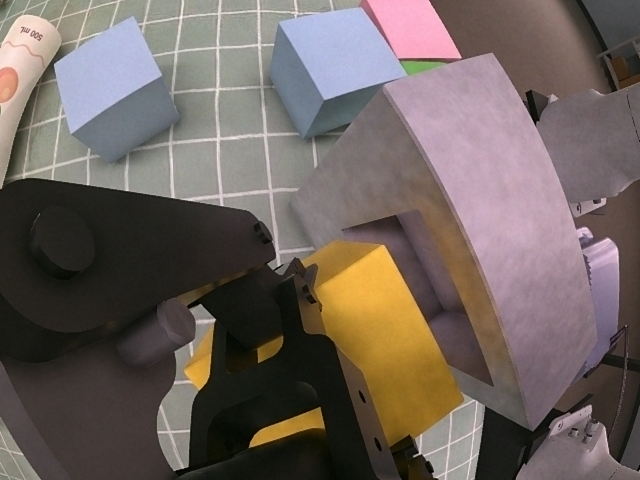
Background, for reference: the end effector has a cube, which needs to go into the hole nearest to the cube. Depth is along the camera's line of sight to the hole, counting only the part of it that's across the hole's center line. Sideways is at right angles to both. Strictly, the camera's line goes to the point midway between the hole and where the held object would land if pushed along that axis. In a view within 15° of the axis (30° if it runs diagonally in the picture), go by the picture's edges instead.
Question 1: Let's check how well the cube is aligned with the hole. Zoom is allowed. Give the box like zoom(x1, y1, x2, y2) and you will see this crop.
zoom(230, 20, 620, 410)
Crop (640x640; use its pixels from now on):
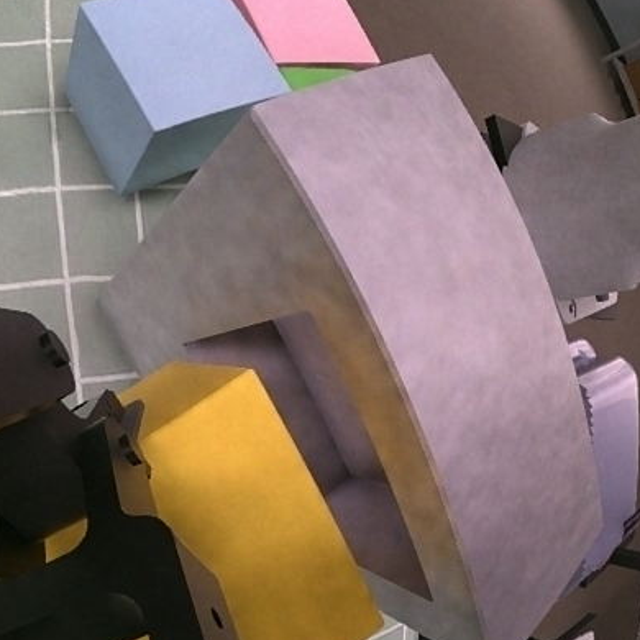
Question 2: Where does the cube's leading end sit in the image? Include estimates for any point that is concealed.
[269, 477]
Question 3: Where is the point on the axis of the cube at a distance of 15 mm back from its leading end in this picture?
[222, 509]
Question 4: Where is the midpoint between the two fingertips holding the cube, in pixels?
[182, 543]
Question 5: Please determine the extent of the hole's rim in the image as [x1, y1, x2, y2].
[182, 309, 437, 604]
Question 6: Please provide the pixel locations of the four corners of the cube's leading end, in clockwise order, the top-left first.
[173, 359], [253, 366], [389, 627], [275, 530]
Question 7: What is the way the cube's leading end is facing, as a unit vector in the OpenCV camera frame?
[0.84, -0.53, 0.12]
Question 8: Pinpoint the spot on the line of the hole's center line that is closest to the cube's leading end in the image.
[274, 470]
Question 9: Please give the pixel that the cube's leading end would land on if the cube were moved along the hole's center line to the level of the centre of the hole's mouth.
[288, 462]
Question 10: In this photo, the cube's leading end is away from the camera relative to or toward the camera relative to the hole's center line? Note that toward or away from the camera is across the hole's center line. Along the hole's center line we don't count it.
away
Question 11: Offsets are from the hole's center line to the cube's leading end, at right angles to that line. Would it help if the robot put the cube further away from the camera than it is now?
No
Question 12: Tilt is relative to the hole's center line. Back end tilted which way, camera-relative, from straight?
Away from the camera.
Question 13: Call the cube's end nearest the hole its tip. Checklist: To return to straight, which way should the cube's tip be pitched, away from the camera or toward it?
The tip should be pitched 6° away from the camera.
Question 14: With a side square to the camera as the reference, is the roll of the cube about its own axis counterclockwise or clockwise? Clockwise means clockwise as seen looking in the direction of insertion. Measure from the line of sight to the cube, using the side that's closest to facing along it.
clockwise
